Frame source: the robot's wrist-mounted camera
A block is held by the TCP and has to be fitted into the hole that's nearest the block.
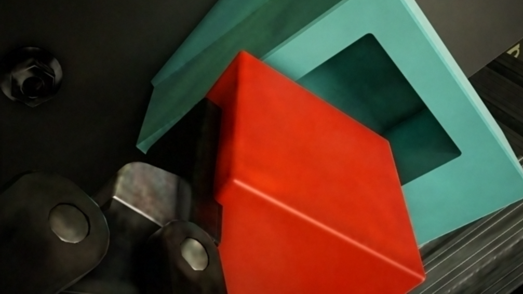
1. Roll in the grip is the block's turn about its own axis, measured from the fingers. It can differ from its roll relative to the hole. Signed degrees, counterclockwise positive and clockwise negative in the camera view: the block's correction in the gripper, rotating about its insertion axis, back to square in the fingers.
-9.0°
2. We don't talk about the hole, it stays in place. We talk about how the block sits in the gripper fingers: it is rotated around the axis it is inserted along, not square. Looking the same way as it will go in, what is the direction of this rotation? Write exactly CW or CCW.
CCW
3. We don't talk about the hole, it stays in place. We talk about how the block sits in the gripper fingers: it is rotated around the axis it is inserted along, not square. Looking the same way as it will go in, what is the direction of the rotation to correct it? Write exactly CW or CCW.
CW
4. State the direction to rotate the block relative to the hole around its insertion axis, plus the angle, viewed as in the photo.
clockwise, 15.4°
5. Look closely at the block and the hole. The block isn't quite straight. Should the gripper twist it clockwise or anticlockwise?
clockwise
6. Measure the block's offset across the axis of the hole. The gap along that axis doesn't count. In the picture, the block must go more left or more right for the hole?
More right
